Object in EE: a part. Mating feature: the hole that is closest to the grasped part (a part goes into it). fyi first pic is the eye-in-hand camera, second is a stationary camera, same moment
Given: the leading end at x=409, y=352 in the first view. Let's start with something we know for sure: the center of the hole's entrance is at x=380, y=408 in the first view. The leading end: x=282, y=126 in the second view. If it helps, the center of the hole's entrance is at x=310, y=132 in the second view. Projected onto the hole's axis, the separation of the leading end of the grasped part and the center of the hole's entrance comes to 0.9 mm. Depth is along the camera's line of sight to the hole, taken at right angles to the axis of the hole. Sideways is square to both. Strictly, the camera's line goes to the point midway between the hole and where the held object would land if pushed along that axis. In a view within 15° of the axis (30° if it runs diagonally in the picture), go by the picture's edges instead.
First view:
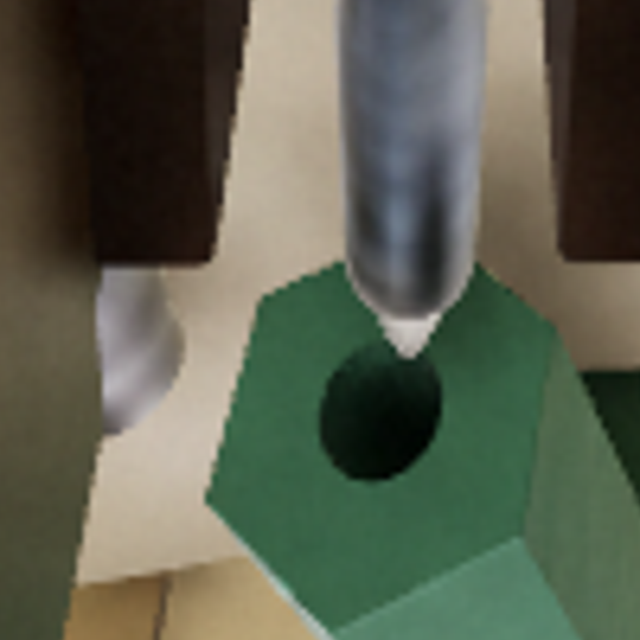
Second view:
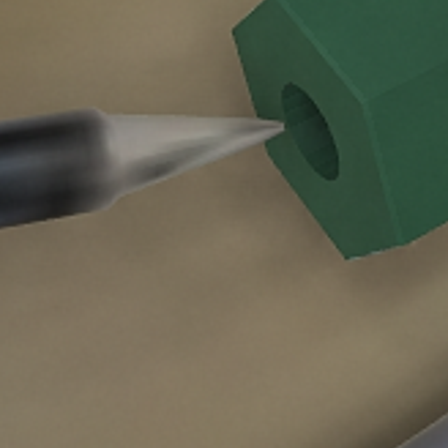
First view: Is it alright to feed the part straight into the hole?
Not yet. Tilt the part's tail end 11.2° left and 11.2° farther from the camera, pivoting on its leading end. Move the part 4.6 mm left and 1.8 mm closer to the camera. Then push it straight in.
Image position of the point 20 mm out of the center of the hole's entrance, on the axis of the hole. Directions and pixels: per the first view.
x=314, y=305
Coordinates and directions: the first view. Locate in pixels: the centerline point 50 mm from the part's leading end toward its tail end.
x=411, y=70
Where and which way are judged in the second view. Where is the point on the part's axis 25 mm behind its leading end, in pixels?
x=56, y=165
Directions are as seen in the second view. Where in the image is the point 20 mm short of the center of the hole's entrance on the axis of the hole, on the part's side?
x=145, y=214
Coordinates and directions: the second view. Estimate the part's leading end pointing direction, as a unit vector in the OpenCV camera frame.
[0.92, -0.13, 0.37]
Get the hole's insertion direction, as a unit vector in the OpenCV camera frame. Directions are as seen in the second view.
[0.83, -0.38, 0.41]
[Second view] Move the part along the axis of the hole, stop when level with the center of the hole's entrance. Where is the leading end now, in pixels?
x=290, y=123
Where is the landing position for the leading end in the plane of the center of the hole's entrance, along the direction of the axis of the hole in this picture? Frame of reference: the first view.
x=411, y=356
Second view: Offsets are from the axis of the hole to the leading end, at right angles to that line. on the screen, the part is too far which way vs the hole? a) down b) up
b
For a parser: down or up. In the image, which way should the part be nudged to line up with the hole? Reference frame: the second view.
down
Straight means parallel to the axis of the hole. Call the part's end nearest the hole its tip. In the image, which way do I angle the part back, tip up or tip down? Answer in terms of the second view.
Tip up
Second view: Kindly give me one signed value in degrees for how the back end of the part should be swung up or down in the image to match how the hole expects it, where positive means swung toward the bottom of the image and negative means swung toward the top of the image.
+15.8°
